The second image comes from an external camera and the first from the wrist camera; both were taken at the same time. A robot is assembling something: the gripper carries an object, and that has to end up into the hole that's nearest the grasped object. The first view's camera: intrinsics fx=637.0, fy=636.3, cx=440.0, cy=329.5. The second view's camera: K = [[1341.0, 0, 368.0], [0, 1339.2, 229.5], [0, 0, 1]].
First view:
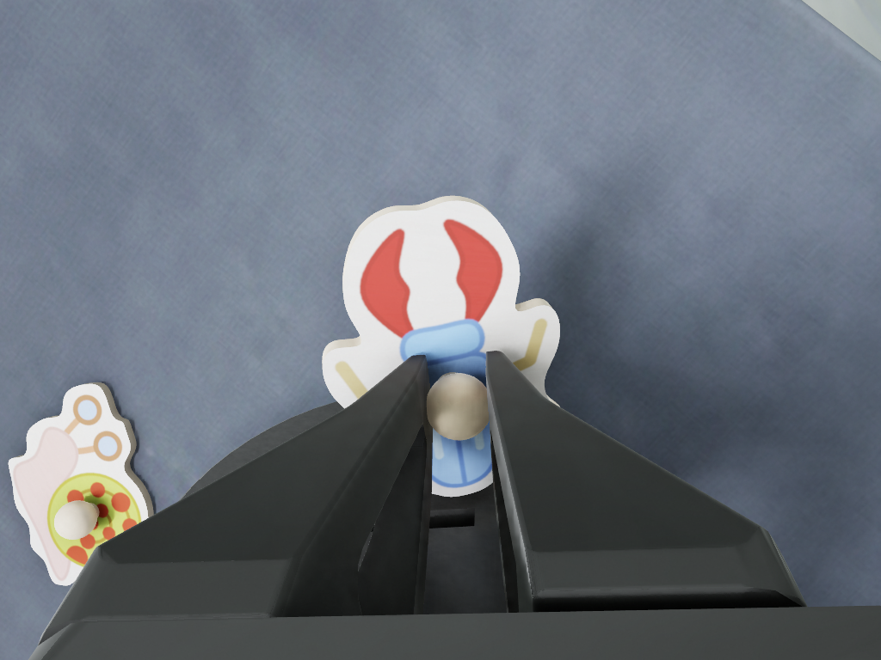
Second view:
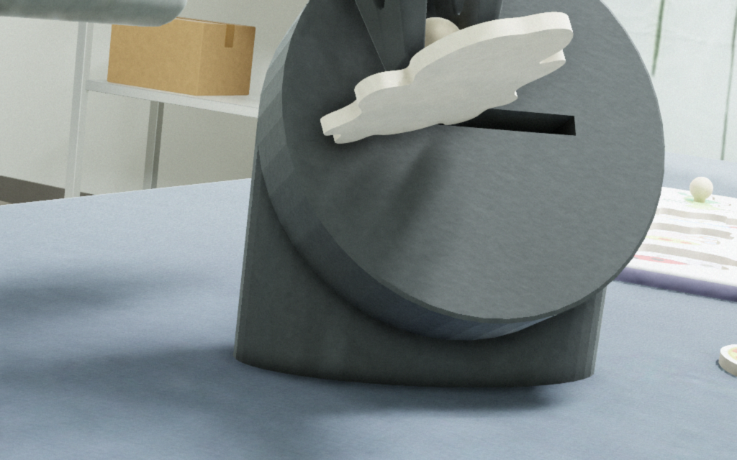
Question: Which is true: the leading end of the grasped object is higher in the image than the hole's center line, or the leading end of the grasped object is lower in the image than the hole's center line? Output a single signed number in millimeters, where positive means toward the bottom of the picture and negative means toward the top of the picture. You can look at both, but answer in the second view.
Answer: 5.9
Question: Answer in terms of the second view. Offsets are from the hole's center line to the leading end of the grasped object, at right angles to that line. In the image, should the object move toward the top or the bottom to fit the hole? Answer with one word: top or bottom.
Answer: top
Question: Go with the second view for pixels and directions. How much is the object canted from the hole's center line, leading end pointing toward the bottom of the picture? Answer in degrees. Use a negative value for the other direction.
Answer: -2
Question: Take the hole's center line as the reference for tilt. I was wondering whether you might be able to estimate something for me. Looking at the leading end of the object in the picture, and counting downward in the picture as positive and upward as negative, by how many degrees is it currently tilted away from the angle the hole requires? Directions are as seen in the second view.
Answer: -2°
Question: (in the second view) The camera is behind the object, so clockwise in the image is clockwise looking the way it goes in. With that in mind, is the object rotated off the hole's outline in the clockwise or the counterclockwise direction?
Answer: It's rotated off in the counterclockwise direction.
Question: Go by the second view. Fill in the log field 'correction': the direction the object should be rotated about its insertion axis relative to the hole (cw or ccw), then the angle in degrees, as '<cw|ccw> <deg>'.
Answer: cw 14
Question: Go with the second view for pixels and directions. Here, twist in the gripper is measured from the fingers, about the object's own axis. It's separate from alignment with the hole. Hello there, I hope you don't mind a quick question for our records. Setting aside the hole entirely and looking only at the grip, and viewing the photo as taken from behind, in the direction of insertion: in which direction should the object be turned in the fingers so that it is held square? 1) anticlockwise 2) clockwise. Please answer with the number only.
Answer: 2
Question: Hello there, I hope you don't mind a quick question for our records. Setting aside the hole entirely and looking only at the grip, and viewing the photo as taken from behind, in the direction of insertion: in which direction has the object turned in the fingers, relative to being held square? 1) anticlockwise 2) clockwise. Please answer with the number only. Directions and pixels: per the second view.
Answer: 1
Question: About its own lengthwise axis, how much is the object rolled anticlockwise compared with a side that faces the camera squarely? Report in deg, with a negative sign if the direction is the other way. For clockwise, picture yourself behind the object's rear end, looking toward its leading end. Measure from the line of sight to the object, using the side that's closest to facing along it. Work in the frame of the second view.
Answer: -26
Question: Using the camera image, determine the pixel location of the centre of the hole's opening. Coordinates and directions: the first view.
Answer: (363,523)
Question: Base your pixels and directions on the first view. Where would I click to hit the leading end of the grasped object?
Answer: (465,491)
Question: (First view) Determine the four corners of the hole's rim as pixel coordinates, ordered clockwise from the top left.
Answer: (261,520), (474,507), (474,526), (253,538)
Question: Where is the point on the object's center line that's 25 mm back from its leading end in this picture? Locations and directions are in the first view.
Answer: (450,398)
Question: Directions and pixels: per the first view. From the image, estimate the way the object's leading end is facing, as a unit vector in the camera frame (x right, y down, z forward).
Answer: [0.14, 0.87, 0.46]
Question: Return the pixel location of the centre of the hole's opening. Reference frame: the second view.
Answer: (483,118)
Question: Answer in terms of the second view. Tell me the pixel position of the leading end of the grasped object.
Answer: (399,126)
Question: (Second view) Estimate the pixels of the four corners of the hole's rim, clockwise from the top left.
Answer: (387,99), (574,115), (575,135), (388,120)
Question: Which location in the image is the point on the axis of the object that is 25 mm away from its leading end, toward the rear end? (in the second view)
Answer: (440,93)
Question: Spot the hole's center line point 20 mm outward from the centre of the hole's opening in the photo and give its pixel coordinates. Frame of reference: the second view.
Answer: (519,89)
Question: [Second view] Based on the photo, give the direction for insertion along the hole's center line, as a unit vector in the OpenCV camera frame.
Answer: [-0.33, 0.25, 0.91]
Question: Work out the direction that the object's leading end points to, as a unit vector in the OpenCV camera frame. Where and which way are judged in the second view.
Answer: [-0.33, 0.22, 0.92]
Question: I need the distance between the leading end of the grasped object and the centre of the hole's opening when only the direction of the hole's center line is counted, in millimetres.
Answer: 2.8
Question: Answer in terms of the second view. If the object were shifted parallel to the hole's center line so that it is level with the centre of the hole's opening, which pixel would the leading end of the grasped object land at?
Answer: (395,130)
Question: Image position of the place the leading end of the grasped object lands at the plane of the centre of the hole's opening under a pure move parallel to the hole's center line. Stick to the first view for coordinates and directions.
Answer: (467,500)
